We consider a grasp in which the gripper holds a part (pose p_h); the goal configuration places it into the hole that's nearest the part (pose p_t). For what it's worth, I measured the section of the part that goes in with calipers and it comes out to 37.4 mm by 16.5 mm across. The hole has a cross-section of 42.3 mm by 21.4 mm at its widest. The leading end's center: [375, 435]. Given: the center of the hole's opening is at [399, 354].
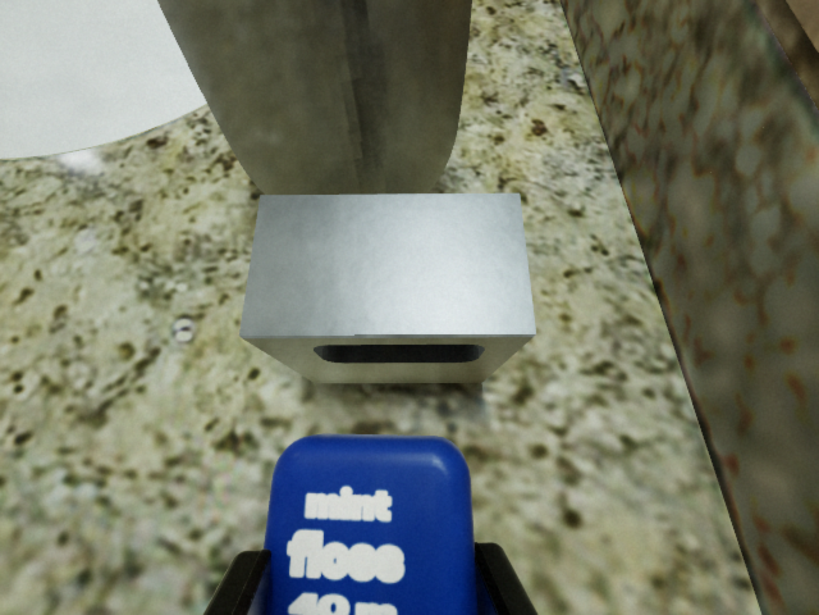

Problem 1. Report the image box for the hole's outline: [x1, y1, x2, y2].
[313, 344, 484, 363]

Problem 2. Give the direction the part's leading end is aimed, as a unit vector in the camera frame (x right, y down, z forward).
[0.01, -0.97, 0.26]

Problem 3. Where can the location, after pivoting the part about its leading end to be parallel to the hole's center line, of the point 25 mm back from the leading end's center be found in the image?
[371, 586]

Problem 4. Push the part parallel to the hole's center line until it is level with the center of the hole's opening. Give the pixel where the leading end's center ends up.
[378, 336]

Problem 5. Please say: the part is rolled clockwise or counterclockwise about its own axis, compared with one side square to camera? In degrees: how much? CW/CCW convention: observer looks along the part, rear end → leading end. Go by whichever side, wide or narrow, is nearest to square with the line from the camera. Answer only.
Counterclockwise, 10°

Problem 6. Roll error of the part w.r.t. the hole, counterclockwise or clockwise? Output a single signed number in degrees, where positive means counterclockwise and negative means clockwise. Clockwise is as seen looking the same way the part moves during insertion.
5

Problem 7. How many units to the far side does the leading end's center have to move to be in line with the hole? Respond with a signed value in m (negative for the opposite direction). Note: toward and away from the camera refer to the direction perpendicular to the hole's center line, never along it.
0.0178

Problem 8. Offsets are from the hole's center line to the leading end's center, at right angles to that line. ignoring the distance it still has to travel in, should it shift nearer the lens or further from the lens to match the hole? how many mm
further from the lens, 17.8 mm

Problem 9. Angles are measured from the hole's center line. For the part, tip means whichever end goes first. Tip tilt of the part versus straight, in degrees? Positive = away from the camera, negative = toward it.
-4°

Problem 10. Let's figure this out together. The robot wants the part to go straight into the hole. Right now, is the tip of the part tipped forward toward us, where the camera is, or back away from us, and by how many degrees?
Forward toward us, 4 degrees.
